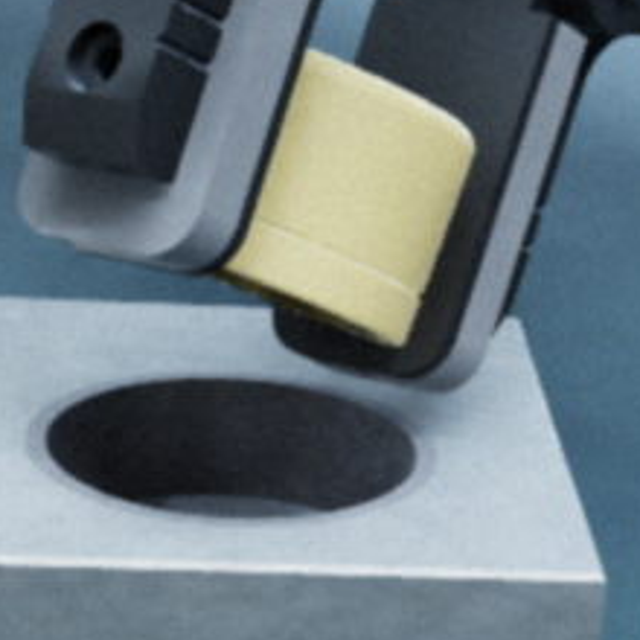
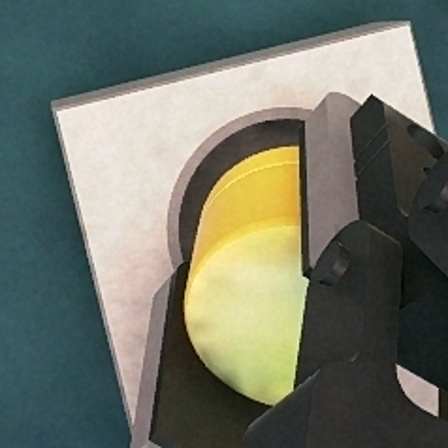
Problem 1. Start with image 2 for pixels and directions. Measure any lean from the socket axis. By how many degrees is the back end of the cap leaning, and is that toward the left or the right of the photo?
15°, toward the left.
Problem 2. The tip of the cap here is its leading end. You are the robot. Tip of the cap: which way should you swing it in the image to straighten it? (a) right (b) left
b
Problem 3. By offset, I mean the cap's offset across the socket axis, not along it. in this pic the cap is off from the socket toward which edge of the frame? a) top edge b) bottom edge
a
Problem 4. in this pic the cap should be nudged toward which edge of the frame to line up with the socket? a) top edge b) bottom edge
b
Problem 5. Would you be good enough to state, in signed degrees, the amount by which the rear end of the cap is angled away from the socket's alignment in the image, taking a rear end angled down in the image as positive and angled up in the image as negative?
+24°
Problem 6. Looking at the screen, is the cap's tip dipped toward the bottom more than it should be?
No
